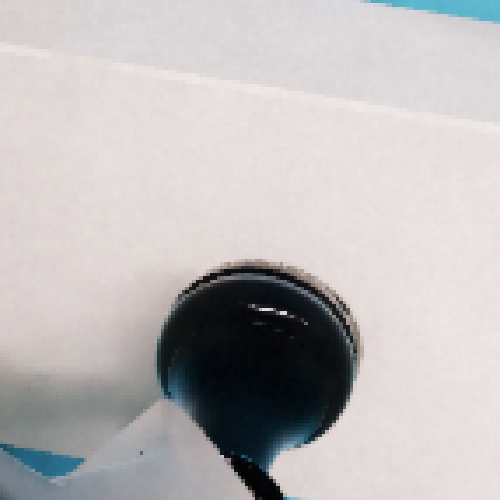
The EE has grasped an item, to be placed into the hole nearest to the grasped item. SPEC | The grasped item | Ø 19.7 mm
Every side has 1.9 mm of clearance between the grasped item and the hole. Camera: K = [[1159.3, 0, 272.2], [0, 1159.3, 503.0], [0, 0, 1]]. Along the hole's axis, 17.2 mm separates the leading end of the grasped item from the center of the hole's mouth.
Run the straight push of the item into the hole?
No. Shift the item 14 mm further from the camera. Then push it straight in.

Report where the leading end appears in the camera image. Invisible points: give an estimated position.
[262, 340]

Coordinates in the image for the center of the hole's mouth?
[264, 344]

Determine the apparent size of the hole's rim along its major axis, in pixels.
197 px

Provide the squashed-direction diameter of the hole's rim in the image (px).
156 px

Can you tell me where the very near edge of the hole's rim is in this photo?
[287, 264]

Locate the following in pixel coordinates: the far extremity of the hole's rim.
[243, 415]

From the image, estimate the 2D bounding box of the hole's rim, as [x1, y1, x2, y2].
[168, 260, 362, 420]

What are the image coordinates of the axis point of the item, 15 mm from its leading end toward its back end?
[234, 433]

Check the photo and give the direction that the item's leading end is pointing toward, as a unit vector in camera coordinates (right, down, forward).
[0.16, -0.67, 0.72]

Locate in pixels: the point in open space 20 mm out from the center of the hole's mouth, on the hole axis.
[232, 455]

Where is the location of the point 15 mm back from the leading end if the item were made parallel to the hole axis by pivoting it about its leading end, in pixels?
[234, 437]

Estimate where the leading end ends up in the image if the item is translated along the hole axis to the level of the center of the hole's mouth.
[289, 249]

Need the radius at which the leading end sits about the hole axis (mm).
14 mm
